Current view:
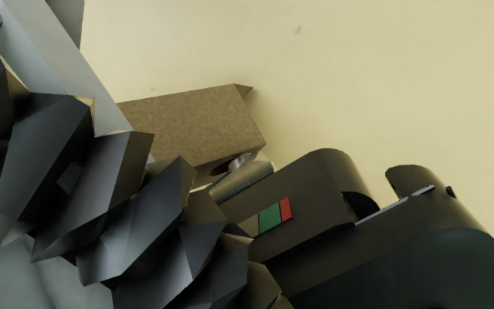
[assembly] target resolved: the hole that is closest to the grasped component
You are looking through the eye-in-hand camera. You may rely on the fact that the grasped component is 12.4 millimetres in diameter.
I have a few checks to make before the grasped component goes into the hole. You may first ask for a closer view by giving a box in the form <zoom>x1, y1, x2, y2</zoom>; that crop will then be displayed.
<zoom>190, 90, 300, 200</zoom>
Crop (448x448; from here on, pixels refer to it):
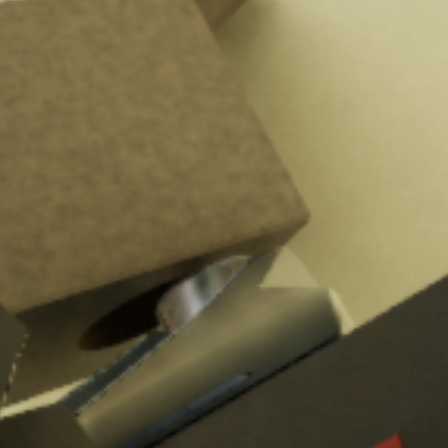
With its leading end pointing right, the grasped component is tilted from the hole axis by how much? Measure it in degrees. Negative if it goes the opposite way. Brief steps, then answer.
Leading end at [206, 283]
10 mm back along its center line: [248, 366]
If it were straight, that would be at [249, 366]
The difference has a component of 0.9 px left
At about 9.6 px/mm, that's 0.9 / 9.6 = 0.1 mm
Its back end leans asin(0.1 / 10) = 1° that way, so its leading end points right
Answer: 1
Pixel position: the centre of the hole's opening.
[149, 311]
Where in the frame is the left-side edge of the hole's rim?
[78, 348]
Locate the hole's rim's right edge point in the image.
[219, 275]
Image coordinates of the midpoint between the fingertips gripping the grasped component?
[237, 338]
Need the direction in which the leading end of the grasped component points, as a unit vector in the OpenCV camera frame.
[-0.44, -0.85, 0.27]
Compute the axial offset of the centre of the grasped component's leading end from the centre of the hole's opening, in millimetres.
0.9 mm
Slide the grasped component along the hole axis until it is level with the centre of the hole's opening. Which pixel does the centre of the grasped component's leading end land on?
[202, 276]
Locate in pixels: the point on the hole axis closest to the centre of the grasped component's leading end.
[152, 319]
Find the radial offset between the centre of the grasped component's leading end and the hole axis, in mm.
7.5 mm
